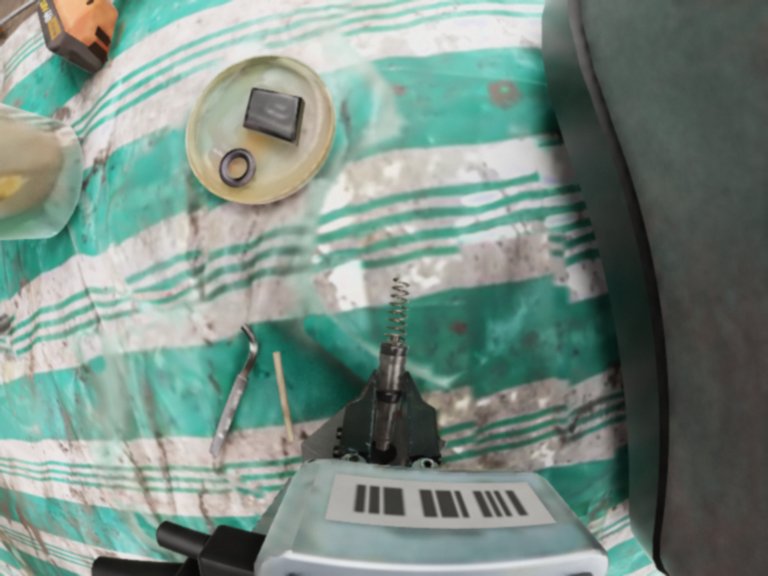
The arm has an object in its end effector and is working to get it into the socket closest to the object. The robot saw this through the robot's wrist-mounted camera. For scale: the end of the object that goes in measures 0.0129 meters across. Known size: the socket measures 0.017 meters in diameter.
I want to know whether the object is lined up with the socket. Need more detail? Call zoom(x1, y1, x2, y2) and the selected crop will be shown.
zoom(310, 360, 440, 490)
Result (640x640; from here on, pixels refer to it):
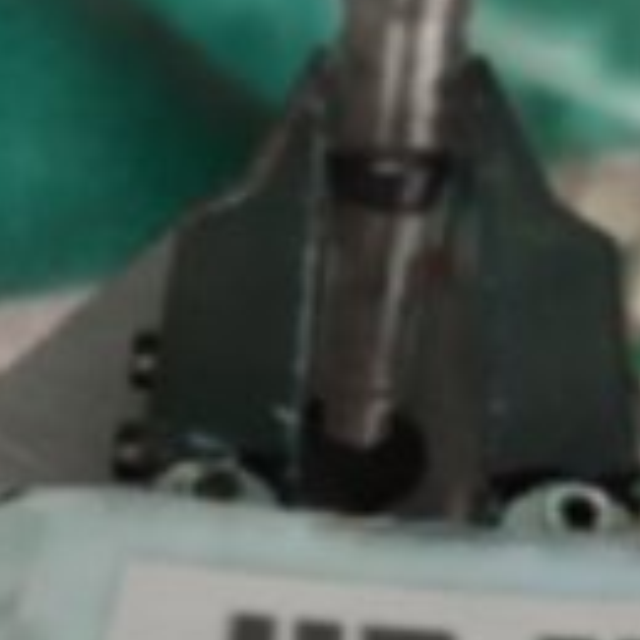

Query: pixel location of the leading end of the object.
(355, 431)

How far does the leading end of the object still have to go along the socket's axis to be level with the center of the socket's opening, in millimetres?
3.3 mm

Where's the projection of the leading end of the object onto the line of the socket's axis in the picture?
(351, 432)

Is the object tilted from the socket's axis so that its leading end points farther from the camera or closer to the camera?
Closer

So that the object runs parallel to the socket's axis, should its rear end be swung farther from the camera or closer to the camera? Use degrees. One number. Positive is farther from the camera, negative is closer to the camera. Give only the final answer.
-23.5

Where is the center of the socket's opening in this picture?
(348, 451)

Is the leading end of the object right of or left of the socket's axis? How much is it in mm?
0.4 mm right

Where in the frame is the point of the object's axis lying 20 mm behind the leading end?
(375, 261)

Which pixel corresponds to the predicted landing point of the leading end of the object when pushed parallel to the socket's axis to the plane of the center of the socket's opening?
(352, 450)

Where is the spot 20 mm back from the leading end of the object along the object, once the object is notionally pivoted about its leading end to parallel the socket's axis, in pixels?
(374, 304)

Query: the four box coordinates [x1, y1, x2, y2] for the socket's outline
[269, 393, 427, 513]

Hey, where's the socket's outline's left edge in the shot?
(269, 439)

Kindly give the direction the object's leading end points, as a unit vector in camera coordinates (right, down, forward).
[-0.11, 0.99, 0.03]
